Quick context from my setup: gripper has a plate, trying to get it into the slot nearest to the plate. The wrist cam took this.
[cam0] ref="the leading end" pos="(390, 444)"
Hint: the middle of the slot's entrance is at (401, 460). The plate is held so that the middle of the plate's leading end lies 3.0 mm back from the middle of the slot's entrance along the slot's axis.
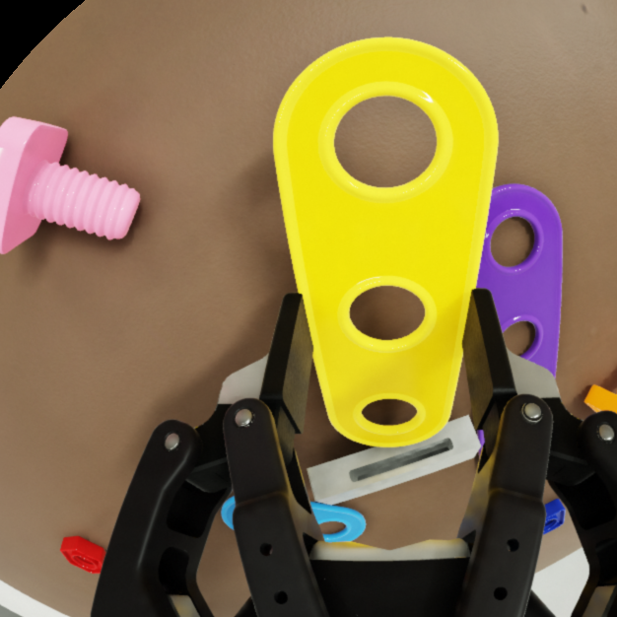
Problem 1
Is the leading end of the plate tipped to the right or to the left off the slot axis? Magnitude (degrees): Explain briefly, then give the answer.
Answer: Leading end at (390, 444)
50 mm back along its center line: (388, 375)
If it were straight, that would be at (374, 411)
The difference has a component of 11.9 px to the right
At about 2.78 px/mm, that's 11.9 / 2.78 = 4.3 mm
Its back end leans asin(4.3 / 50) = 5° that way, so its leading end points to the left
Answer: 5° left

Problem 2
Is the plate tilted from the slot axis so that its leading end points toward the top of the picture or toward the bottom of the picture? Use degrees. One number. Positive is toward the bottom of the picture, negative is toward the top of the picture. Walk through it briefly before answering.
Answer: Leading end at (390, 444)
50 mm back along its center line: (388, 375)
If it were straight, that would be at (374, 411)
The difference has a component of 38.5 px toward the top of the picture
At about 2.61 px/mm, that's 38.5 / 2.61 = 14.8 mm
Its back end leans asin(14.8 / 50) = 17° that way, so its leading end points toward the bottom of the picture
Answer: 17

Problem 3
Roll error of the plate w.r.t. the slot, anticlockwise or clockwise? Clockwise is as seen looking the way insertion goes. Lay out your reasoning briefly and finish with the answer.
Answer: Across its leading end, its midline runs from (372, 444) to (408, 444)
Matched to the slot, that would run from (373, 448) to (407, 439)
So it's rolled about 16° clockwise
Answer: Clockwise

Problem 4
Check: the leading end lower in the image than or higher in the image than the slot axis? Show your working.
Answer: Leading end at (390, 444), slot at (401, 460)
Gap along the axis ≈ 3.0 mm
Pushed straight in, it lands at (391, 445)
Its miss has a component of 14.7 px toward the top of the picture
Scale that way ≈ 2.0 px/mm
Offset = 14.7 / 2.0 = 7.4 mm
Answer: Higher
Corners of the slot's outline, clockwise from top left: (347, 471), (450, 436), (454, 448), (351, 483)
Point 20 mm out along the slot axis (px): (397, 452)
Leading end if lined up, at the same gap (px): (400, 459)
